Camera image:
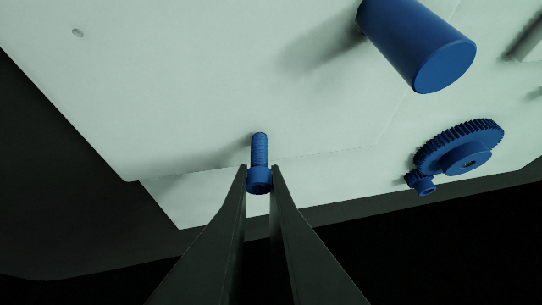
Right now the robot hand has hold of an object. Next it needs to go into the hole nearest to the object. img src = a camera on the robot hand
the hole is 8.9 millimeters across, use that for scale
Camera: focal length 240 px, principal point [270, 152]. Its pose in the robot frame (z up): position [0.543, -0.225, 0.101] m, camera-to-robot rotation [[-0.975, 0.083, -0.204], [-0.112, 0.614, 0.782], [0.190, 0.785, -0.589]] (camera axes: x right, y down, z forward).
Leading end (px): [259, 137]
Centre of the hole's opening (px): [258, 138]
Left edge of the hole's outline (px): [249, 140]
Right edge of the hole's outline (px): [267, 136]
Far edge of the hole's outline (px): [259, 143]
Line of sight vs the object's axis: 52 degrees
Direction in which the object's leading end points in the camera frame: [-0.03, -0.82, 0.57]
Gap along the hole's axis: 3 mm
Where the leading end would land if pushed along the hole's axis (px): [258, 133]
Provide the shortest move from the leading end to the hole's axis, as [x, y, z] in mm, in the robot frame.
[-0.2, 3.5, 0.0]
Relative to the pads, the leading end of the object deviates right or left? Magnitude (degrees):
Left, 1 degree
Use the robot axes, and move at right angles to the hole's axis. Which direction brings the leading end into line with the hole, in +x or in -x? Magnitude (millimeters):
0 mm
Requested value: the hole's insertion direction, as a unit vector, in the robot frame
[0.00, 0.00, -1.00]
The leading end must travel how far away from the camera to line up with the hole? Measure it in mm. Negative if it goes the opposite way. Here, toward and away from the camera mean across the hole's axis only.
3
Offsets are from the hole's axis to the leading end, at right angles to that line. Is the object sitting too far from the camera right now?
No
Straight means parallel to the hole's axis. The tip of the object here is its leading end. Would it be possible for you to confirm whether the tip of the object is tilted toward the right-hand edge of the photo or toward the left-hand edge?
It is tilted toward the right-hand edge.
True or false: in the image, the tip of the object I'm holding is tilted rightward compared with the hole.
True
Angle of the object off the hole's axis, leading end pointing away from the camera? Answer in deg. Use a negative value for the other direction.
-1
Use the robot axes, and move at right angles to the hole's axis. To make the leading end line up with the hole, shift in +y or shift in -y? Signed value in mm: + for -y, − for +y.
-3
